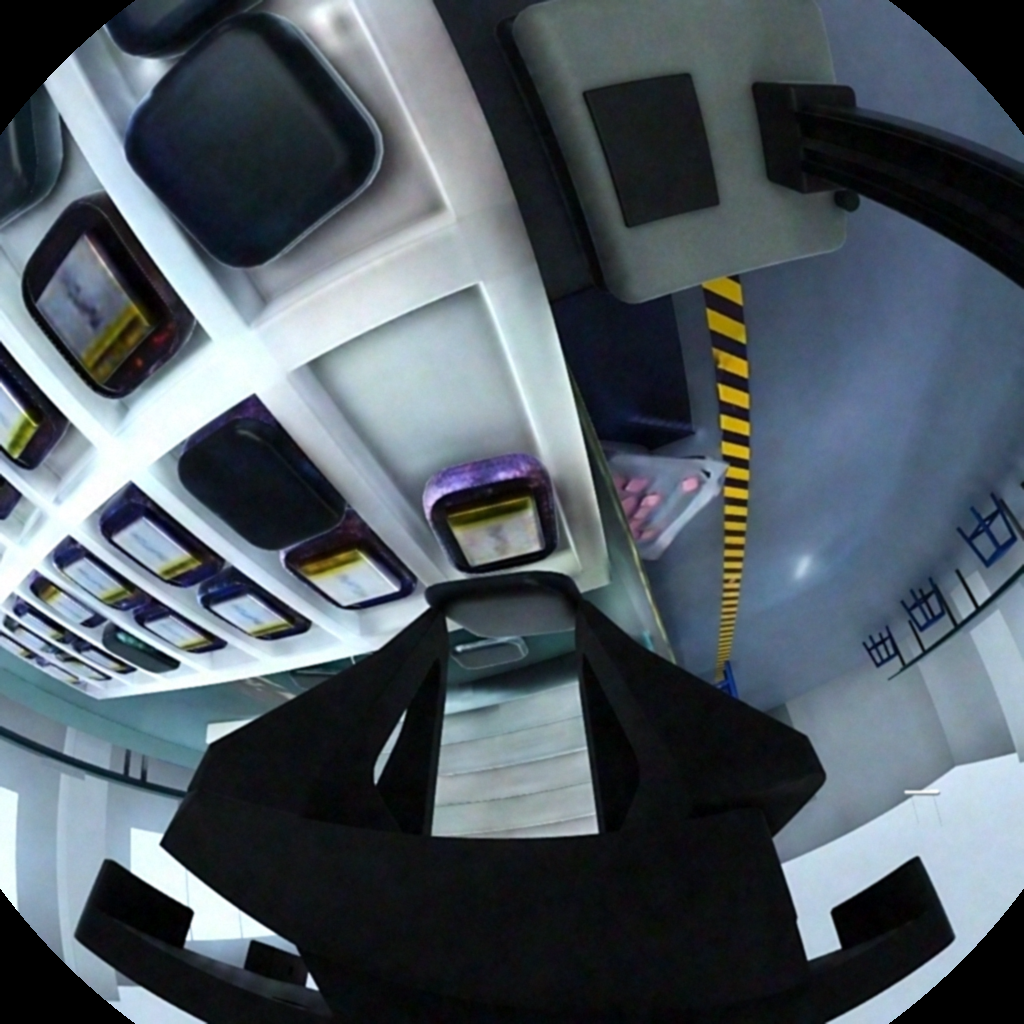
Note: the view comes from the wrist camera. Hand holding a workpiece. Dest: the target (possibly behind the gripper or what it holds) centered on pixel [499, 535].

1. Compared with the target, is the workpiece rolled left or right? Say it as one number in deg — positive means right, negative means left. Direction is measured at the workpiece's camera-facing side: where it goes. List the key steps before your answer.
Across its leading end, its midline runs from [448, 612] to [582, 596]
Matched to the target, that would run from [445, 609] to [583, 599]
So it's rolled about 8° left
So: -8
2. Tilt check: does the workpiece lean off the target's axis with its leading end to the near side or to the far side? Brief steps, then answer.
If it were straight, the workpiece would be seen about 62° from end-on
It's seen about 72° from end-on
Its rear end leans 72 - 62 = 10° to the far side, so its leading end points to the near side
So: near side
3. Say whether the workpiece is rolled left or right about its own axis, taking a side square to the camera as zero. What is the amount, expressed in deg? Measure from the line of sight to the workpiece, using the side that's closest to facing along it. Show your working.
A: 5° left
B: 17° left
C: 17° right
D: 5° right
Across its leading end, its midline runs from [448, 612] to [582, 596]
Square to the camera, that would run from [443, 606] to [583, 603]
So it's rolled about 17° left
So: B
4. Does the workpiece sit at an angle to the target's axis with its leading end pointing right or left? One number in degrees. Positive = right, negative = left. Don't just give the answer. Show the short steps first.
Leading end at [513, 605]
10 mm back along its center line: [513, 640]
If it were straight, that would be at [518, 638]
The difference has a component of 5.4 px left
At about 3.79 px/mm, that's 5.4 / 3.79 = 1.4 mm
Its rear end leans asin(1.4 / 10) = 8° that way, so its leading end points right
So: +8
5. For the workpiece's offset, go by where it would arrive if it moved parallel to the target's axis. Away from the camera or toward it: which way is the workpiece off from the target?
toward
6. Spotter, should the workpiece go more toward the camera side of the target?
No
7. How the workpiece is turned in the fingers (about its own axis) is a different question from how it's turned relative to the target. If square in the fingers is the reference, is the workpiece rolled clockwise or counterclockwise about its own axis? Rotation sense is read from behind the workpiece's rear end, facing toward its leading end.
counterclockwise
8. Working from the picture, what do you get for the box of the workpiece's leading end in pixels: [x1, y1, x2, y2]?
[408, 564, 594, 631]
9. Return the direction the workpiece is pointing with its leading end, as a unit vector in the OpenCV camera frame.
[-0.02, -0.86, 0.50]
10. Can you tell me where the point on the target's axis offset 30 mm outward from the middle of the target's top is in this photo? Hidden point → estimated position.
[513, 621]
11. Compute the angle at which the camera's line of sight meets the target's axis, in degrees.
53°
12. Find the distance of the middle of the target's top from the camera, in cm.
13.8 cm
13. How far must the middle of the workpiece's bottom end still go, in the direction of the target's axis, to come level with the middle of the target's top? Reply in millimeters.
26.8 mm
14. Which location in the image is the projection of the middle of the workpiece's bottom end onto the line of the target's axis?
[512, 611]
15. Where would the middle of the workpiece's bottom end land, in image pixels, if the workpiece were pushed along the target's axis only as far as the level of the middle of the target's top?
[499, 529]
